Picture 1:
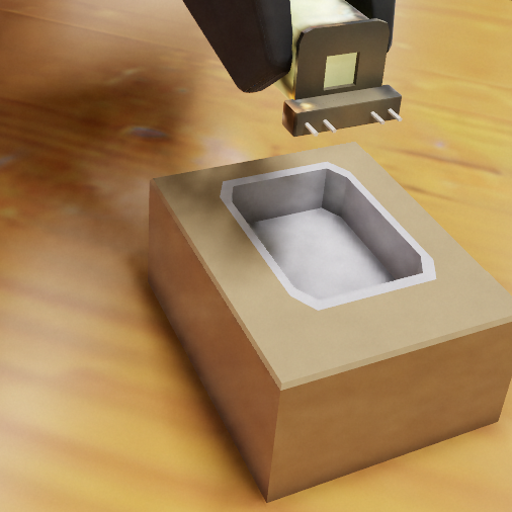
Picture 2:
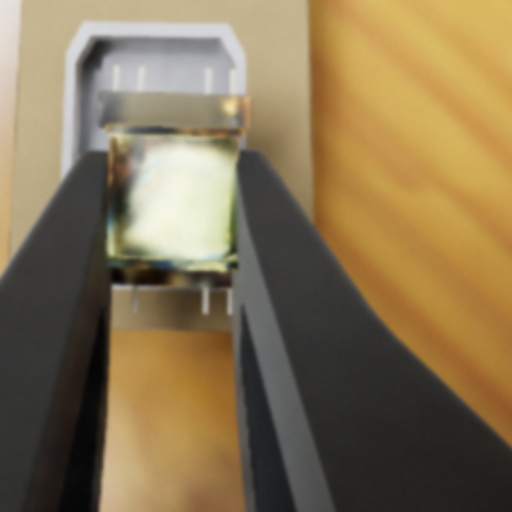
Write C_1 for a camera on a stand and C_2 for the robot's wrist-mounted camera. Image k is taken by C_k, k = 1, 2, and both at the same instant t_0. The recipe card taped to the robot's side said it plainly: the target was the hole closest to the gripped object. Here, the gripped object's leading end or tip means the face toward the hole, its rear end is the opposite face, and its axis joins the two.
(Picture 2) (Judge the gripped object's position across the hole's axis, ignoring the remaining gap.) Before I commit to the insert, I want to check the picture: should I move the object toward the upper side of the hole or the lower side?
Move it toward the upper side in the picture.
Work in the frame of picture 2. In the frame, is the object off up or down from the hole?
down
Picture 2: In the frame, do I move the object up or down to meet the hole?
up
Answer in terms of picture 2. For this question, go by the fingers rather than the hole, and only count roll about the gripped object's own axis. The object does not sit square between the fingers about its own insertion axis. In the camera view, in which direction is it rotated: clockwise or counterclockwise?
Clockwise
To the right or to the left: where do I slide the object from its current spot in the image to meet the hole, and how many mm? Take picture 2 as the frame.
To the left, 3 mm
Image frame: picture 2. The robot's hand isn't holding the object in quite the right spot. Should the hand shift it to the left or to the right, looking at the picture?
It should shift it to the left.
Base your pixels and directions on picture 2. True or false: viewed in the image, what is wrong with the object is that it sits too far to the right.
True
